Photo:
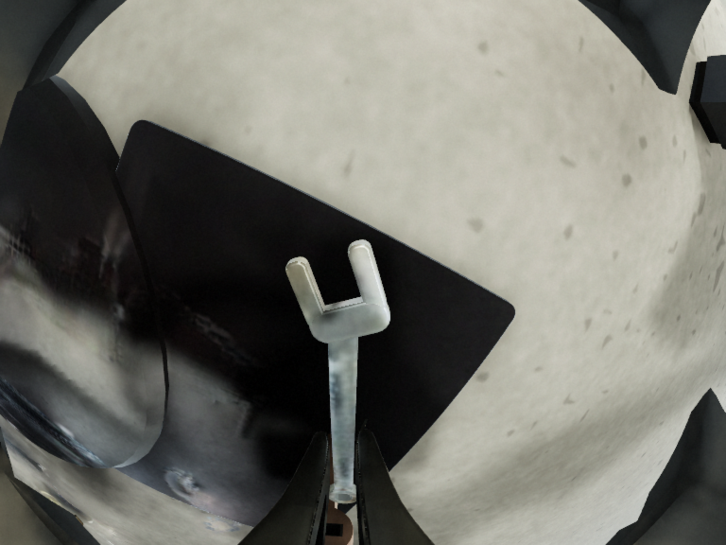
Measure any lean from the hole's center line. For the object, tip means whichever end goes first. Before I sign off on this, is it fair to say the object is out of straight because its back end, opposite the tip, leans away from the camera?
No
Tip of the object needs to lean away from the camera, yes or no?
No
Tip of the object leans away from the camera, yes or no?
Yes
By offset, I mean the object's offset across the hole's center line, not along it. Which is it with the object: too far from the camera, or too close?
Too far from the camera, 8.9 mm.
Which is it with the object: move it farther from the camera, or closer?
Move it closer to the camera, 8.9 mm.
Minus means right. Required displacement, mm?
9.2 mm
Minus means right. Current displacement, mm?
-9.2 mm
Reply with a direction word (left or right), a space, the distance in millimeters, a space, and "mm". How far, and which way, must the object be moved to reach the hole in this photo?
left 9.2 mm
